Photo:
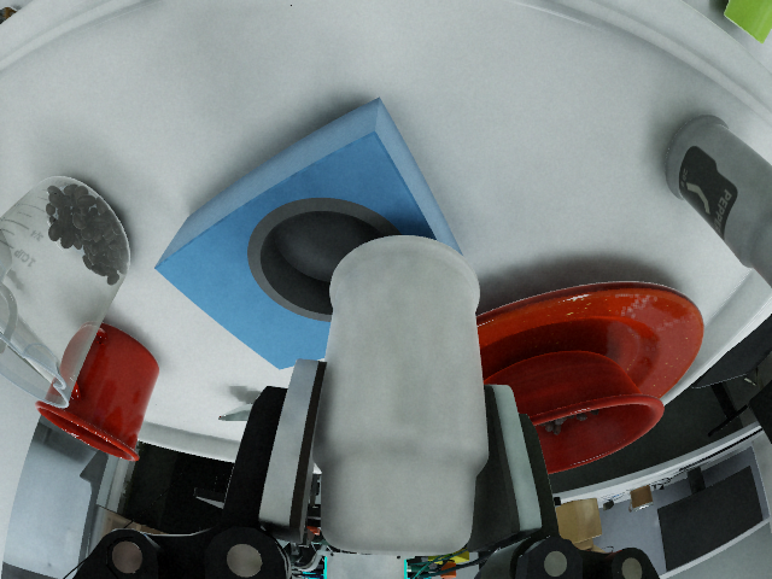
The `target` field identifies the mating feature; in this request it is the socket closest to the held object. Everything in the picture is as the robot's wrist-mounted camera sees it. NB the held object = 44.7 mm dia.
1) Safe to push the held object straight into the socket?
No. Tilt the held object's back end 3° to the right and 3° away from the viewer, pivoting on its leading end. Shift the held object 24.4 mm to the left and 2.6 mm away from the viewer. Then push it straight in.
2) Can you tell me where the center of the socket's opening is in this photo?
(328, 270)
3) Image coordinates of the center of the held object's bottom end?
(404, 294)
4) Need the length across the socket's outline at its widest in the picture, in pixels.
140 px
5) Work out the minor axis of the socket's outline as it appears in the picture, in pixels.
102 px
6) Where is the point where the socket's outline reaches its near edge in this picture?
(327, 211)
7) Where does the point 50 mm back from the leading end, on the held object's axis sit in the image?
(399, 458)
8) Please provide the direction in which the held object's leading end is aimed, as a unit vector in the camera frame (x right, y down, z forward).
[0.06, -0.69, 0.72]
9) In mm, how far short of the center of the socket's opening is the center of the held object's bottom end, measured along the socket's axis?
10.4 mm
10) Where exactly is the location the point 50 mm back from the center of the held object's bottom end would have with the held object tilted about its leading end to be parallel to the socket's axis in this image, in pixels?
(407, 461)
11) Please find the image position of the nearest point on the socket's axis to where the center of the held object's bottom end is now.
(324, 293)
